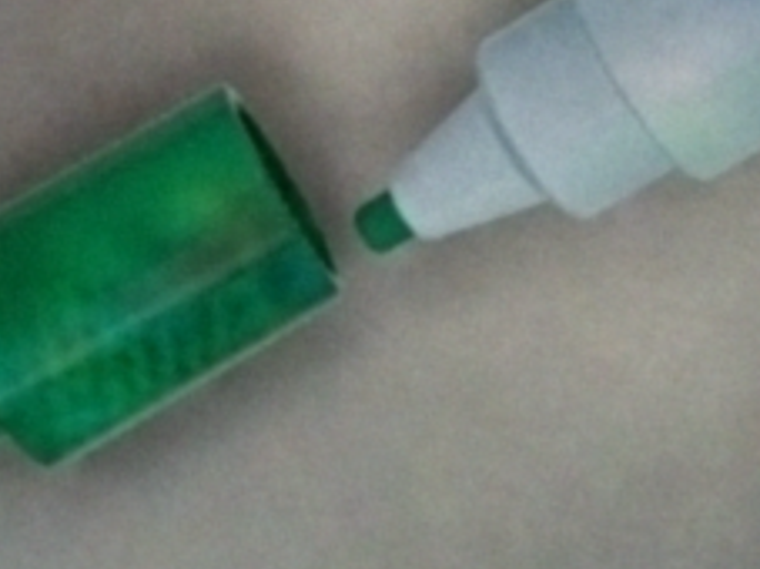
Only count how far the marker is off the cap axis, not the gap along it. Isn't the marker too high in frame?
No
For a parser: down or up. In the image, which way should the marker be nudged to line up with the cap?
up
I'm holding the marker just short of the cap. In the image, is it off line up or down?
down
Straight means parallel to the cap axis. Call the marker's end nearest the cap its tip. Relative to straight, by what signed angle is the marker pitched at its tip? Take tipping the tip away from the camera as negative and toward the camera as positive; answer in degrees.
-15.2°
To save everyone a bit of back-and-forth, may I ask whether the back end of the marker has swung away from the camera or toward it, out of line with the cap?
Toward
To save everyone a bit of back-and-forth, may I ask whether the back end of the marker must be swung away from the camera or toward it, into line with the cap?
Away
